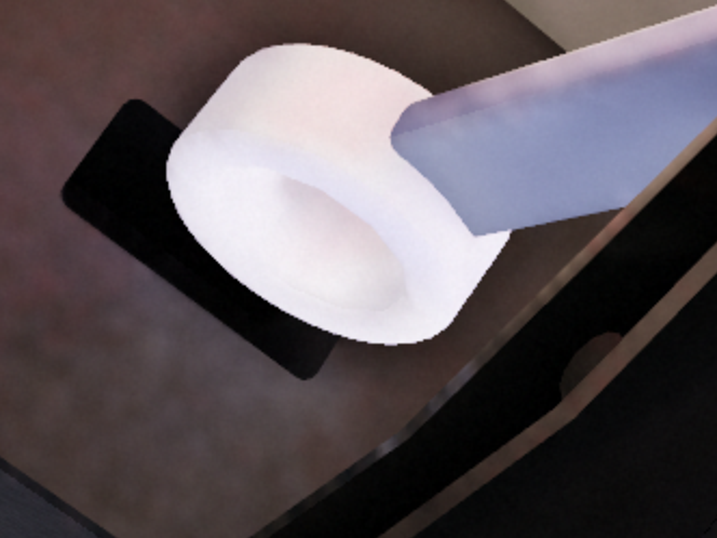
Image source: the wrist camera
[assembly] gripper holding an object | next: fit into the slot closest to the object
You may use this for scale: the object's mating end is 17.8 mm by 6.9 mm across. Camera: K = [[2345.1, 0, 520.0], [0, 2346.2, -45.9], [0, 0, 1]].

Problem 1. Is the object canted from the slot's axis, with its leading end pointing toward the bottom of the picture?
no
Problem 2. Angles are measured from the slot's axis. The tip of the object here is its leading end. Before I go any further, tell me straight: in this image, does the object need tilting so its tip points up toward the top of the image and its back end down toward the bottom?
No
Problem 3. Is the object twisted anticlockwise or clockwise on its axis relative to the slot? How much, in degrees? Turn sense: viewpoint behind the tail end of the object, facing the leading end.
2 degrees clockwise
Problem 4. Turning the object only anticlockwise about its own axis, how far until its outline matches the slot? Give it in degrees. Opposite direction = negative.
2
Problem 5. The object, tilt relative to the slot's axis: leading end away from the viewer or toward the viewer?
toward
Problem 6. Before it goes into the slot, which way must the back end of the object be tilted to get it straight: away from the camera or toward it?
The back end must be tilted 4° toward the camera.
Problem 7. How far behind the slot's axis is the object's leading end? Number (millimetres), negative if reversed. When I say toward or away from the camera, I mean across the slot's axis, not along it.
0
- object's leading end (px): (251, 223)
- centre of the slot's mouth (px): (220, 240)
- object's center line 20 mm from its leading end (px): (467, 166)
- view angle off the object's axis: 33 degrees
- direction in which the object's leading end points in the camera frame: [-0.62, 0.23, 0.75]
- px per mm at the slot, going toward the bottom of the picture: 17.6
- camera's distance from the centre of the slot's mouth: 13.6 cm
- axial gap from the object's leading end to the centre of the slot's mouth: 4 mm
